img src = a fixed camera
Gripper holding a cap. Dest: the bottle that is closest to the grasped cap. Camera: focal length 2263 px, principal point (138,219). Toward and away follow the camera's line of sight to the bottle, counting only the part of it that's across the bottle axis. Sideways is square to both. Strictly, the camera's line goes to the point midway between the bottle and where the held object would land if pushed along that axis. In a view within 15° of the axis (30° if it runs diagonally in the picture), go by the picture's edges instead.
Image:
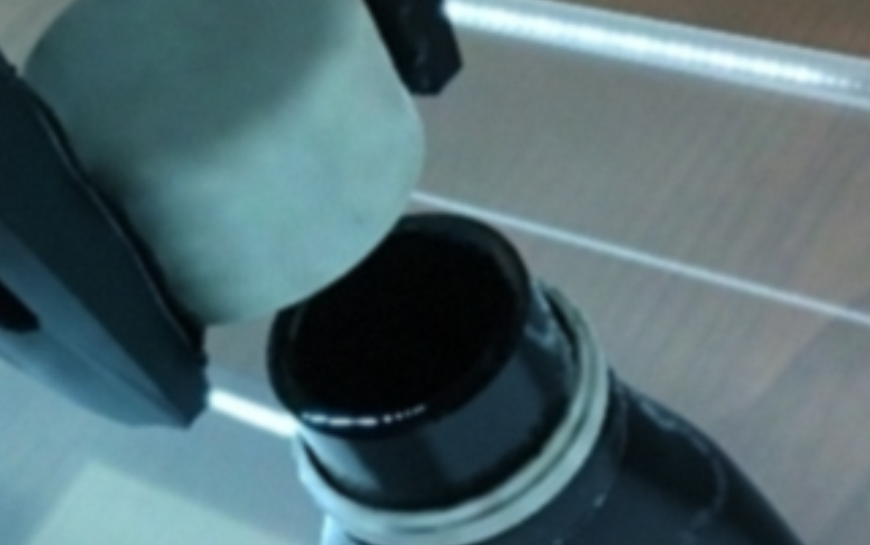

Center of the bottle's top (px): (392,318)
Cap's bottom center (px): (249,188)
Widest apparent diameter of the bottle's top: 284 px
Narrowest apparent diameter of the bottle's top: 204 px
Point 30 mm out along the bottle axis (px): (251,89)
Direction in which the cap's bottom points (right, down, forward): [0.39, 0.67, 0.63]
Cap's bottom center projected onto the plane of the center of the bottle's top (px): (345,337)
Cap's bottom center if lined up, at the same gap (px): (298,166)
